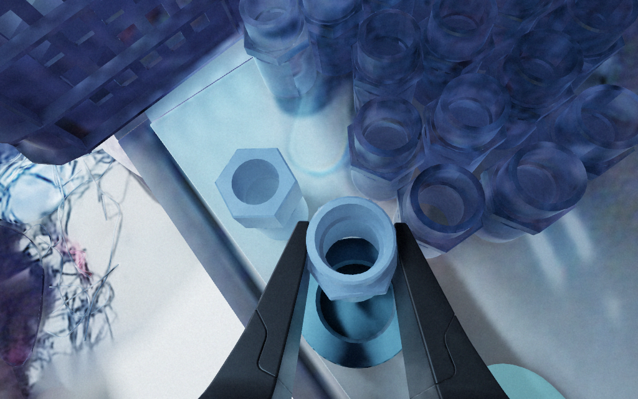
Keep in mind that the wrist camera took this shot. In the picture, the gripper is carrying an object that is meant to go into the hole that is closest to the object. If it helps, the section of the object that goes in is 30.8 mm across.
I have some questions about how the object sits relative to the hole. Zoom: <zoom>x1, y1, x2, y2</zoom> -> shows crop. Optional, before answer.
<zoom>180, 109, 470, 399</zoom>
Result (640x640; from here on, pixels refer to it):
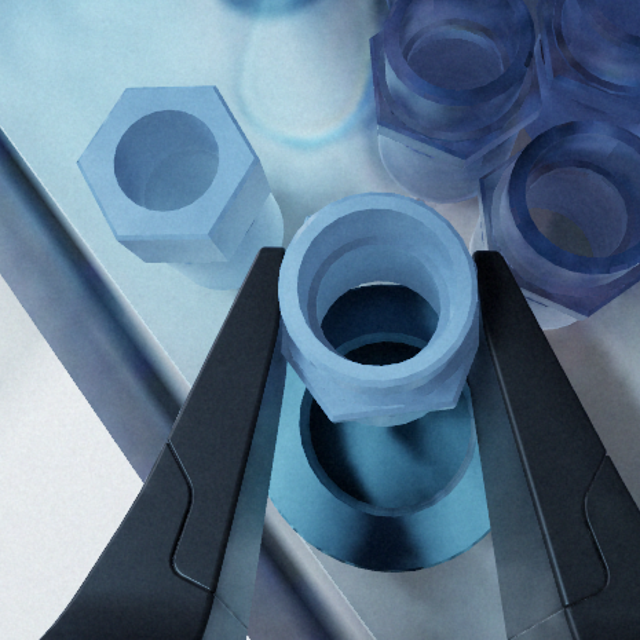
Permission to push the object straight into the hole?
No. Swing the object's tail end 2.3° toward the bottom of the picture, pivoting on its leading end. Shift the object 14.5 mm toward the bottom of the picture. Then slide it straight in.
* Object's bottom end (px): (381, 344)
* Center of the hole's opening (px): (387, 421)
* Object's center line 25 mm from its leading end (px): (379, 323)
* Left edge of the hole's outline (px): (298, 421)
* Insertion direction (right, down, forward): [0.11, 0.26, 0.96]
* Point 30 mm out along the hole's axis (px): (383, 420)
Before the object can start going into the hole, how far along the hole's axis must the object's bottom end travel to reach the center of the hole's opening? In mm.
Unclear from nearly end-on: probably 0 to 11 mm. A look from the side would settle it.
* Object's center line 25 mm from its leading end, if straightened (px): (377, 329)
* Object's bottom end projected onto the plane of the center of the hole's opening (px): (381, 344)
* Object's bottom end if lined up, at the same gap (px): (387, 421)
